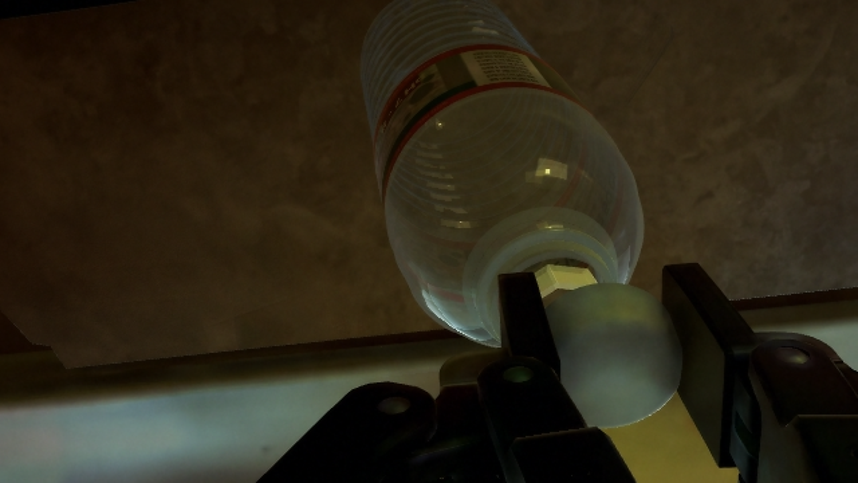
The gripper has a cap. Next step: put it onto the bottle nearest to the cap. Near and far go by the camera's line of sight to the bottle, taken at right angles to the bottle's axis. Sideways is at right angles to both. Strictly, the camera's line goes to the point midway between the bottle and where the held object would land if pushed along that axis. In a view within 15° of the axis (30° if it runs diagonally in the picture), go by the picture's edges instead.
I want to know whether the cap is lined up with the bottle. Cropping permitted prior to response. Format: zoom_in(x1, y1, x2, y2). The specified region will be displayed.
zoom_in(440, 170, 740, 470)
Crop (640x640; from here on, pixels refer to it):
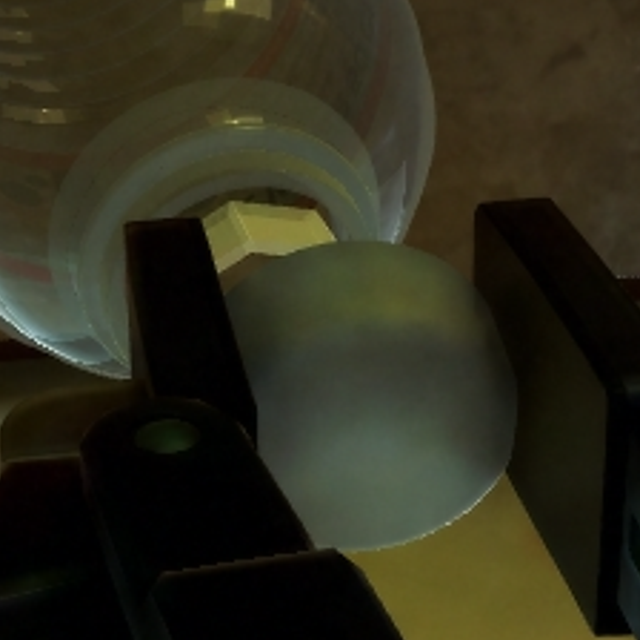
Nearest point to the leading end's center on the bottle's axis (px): (295, 401)

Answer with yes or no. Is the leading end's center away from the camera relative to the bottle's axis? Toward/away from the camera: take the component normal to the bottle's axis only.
No

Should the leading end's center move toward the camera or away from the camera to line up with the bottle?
Away
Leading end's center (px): (342, 365)
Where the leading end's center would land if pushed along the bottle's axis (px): (309, 303)
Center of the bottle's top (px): (265, 337)
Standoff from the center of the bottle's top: 10.5 mm
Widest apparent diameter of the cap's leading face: 312 px
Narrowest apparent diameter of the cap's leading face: 240 px

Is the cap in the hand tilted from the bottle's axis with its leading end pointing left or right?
Right
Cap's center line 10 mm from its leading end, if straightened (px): (377, 432)
